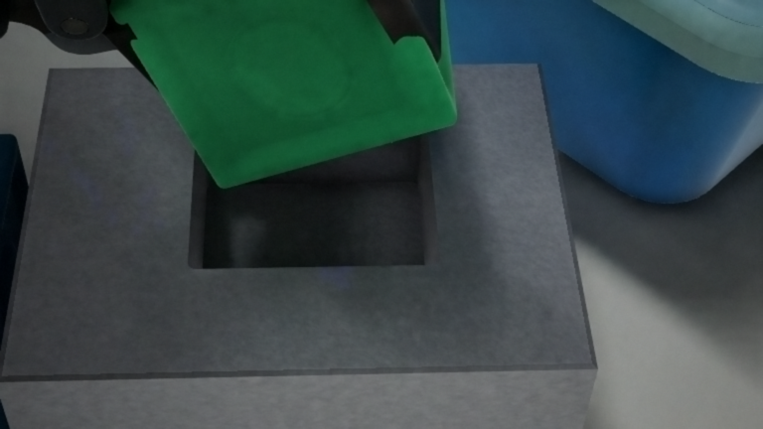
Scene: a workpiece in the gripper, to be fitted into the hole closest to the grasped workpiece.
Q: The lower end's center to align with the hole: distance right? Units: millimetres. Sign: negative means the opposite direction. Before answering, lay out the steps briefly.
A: Lower end at [335, 78], hole at [312, 175]
Gap along the axis ≈ 19.5 mm
Pushed straight in, it lands at [335, 138]
Its miss has a component of 22.7 px right
Scale that way ≈ 4.27 px/mm
Offset = 22.7 / 4.27 = 5.3 mm
Answer: -5.3

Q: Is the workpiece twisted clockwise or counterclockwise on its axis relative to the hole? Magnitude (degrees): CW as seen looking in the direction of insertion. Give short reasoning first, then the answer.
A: Across its lower end, its midline runs from [225, 110] to [450, 44]
Matched to the hole, that would run from [225, 111] to [450, 44]
So it's rolled about 0°
Answer: 0°

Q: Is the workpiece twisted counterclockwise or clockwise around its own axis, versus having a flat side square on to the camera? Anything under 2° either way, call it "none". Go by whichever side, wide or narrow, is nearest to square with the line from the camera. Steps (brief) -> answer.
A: Across its lower end, its midline runs from [225, 110] to [450, 44]
Square to the camera, that would run from [228, 131] to [443, 24]
So it's rolled about 16° clockwise
Answer: clockwise

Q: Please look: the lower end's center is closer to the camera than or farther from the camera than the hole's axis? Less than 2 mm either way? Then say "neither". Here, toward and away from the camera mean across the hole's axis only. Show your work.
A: Lower end at [335, 78], hole at [312, 175]
Gap along the axis ≈ 19.5 mm
Pushed straight in, it lands at [335, 138]
Its miss has a component of 36.5 px farther from the camera
Scale that way ≈ 3.07 px/mm
Offset = 36.5 / 3.07 = 11.9 mm
Answer: farther

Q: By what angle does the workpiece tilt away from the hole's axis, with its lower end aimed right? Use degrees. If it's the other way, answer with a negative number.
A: +21

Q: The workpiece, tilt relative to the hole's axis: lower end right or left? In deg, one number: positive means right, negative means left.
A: +21

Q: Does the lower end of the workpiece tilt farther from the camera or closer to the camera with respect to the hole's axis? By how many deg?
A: 2° closer

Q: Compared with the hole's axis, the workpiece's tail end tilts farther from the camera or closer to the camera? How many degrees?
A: 2° farther

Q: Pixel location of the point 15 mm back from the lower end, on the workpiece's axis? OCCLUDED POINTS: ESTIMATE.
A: [311, 29]

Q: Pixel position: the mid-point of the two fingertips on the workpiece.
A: [315, 57]

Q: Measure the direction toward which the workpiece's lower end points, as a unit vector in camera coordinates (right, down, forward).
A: [0.33, 0.64, 0.69]

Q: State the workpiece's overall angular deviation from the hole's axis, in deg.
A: 21
